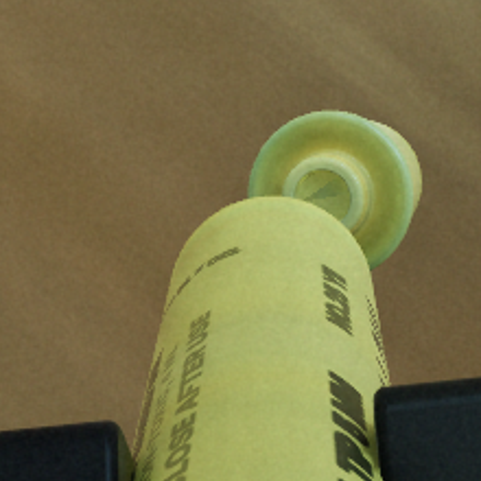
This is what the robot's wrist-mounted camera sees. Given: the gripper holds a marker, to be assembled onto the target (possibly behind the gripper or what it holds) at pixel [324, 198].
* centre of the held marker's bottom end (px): (271, 293)
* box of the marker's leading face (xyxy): [170, 193, 371, 393]
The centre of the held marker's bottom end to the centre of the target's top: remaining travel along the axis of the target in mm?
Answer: Hard to tell from nearly end-on: about 15 to 34 mm. A look from the side would help.
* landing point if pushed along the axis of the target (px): (323, 258)
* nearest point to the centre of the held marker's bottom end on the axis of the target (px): (271, 221)
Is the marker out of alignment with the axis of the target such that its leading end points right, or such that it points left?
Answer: left
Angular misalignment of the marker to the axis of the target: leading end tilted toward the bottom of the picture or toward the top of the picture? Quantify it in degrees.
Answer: up, 7°
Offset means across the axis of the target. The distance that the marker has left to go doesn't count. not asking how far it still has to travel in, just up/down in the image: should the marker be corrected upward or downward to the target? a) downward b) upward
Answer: b
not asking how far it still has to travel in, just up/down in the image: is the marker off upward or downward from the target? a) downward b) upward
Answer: a
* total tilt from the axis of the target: 13°
